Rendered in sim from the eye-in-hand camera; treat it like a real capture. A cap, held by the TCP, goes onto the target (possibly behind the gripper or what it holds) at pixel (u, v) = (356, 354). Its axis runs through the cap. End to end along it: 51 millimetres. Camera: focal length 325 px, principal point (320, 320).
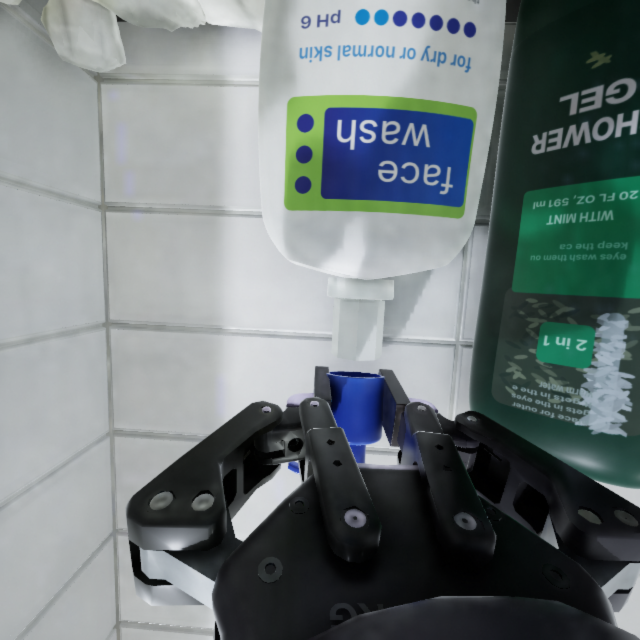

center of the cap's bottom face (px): (354, 374)
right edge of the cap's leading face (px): (385, 376)
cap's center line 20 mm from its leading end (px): (353, 414)
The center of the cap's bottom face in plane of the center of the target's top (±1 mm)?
no
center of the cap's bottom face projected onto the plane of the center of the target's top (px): (356, 354)
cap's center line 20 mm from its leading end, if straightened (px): (352, 411)
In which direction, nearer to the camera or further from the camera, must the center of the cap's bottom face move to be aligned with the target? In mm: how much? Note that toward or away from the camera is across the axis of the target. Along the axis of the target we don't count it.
Unclear from this view: somewhere between 2.0 mm nearer and 8.0 mm further. A closer look or another angle would help.
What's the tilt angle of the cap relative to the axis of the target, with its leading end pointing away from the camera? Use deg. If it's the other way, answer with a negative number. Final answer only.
10
